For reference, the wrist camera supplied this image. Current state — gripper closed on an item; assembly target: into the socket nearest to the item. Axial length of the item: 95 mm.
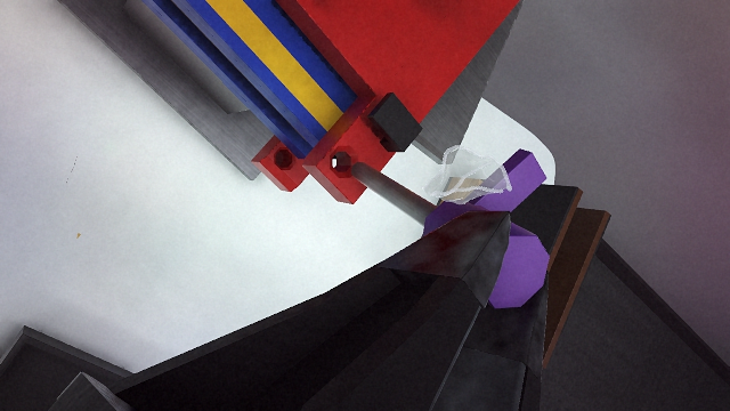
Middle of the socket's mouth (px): (344, 161)
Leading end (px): (354, 167)
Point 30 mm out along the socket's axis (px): (388, 164)
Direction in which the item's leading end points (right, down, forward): [-0.36, -0.29, 0.89]
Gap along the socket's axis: 0.6 mm
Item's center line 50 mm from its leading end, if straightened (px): (439, 173)
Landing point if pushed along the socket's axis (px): (353, 167)
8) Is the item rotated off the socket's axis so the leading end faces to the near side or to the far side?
Far side
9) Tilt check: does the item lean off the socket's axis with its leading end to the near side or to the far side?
Far side
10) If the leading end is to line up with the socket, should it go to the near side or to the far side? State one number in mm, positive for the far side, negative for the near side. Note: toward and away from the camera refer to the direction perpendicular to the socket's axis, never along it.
-4.0
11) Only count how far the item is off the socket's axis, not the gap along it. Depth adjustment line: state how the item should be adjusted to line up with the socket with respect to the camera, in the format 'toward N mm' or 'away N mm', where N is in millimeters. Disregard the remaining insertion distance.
toward 4.0 mm
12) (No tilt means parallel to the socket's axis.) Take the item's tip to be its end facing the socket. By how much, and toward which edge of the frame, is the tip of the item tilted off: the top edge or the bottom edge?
11° toward the top edge
